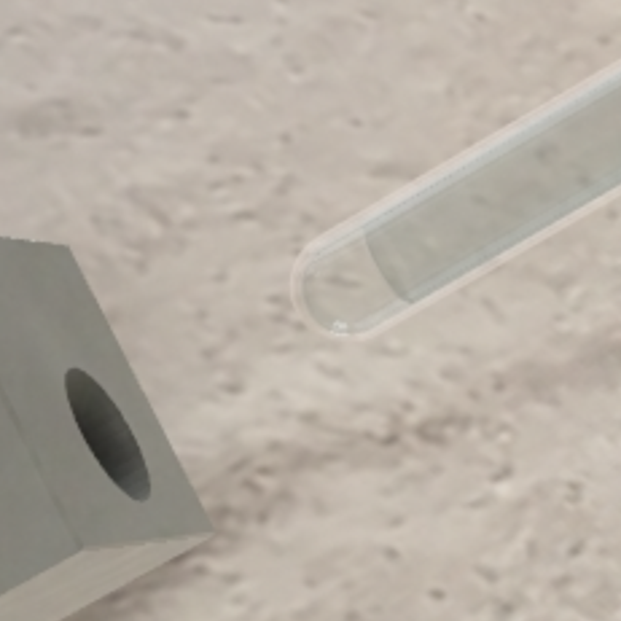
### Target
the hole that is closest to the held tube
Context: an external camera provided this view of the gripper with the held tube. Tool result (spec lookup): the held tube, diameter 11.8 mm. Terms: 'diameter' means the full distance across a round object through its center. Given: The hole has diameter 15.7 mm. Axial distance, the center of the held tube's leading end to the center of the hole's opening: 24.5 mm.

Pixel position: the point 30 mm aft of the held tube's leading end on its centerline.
x=548, y=169
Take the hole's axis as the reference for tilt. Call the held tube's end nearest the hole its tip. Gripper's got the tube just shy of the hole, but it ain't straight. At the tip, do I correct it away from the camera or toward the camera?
Toward
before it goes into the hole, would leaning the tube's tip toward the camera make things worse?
no
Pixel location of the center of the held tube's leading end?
x=299, y=314
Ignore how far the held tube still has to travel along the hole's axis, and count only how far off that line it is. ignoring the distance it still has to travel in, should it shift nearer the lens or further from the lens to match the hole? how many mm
further from the lens, 1.8 mm
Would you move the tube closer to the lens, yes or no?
No
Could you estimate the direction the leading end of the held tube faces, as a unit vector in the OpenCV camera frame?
[-0.85, 0.47, 0.23]
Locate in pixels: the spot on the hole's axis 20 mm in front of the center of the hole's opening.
x=271, y=343
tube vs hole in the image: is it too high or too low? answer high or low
high
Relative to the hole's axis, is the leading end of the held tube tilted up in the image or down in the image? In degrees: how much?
down, 1 degree
